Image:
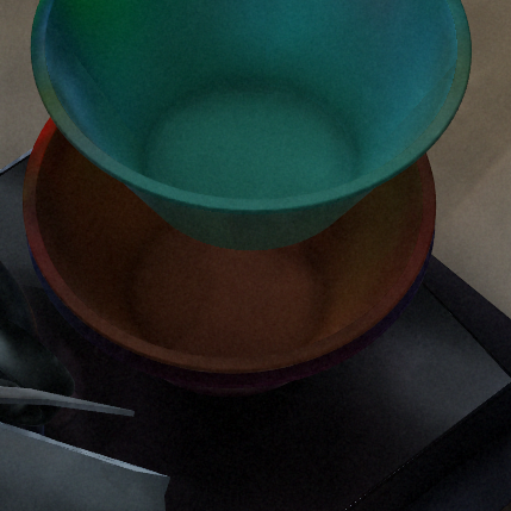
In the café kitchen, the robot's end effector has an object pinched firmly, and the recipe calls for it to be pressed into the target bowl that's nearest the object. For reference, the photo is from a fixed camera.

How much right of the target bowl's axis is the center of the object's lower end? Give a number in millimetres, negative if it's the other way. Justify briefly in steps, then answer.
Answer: Lower end at (250, 168), target bowl at (230, 195)
Gap along the axis ≈ 14.2 mm
Pushed straight in, it lands at (248, 197)
Its miss has a component of 18.6 px right
Scale that way ≈ 3.43 px/mm
Offset = 18.6 / 3.43 = 5.4 mm
Answer: 5.4
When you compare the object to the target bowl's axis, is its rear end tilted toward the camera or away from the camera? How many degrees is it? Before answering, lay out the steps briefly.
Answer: If it were straight, the object would be seen about 36° from end-on
It's seen about 40° from end-on
Its rear end leans 40 - 36 = 4° away from the camera, so its lower end points toward the camera
Answer: away, 4°
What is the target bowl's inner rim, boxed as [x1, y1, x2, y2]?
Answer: [37, 46, 421, 355]
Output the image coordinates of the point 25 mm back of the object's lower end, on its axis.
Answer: (251, 111)
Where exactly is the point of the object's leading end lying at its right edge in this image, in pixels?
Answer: (359, 171)
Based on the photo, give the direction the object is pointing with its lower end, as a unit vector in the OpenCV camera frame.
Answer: [-0.05, 0.65, 0.76]
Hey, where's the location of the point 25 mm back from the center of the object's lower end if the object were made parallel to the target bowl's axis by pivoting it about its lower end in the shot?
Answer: (252, 115)
